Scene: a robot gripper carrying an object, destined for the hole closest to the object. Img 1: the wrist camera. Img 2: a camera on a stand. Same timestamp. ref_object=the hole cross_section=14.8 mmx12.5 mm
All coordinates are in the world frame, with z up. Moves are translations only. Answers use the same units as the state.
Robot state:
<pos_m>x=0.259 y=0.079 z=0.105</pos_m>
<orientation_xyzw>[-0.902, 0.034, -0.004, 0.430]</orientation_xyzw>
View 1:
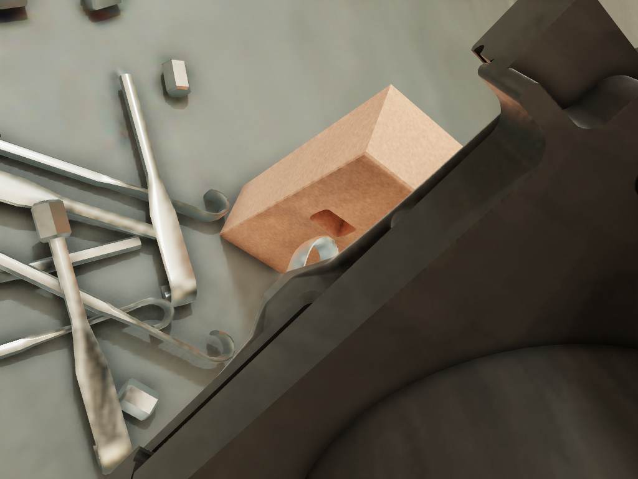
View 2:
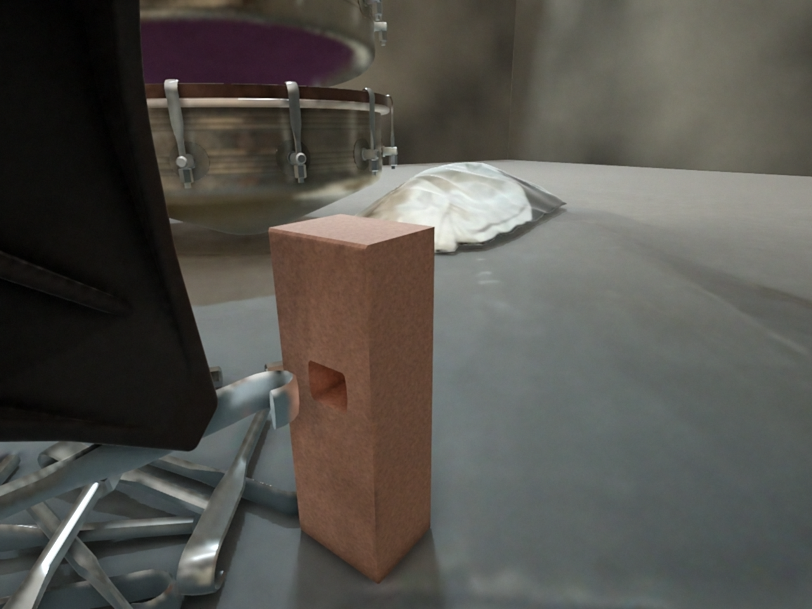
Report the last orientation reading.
[-0.902, 0.034, -0.004, 0.430]

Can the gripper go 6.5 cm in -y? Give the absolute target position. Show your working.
Now at x=0.259 y=0.079 z=0.105
Move by x=0.000 y=-0.065 z=0.000
x: 0.259 + 0.000 = 0.259
y: 0.079 - 0.065 = 0.014
z: 0.105 + 0.000 = 0.105
Answer: x=0.259 y=0.014 z=0.105
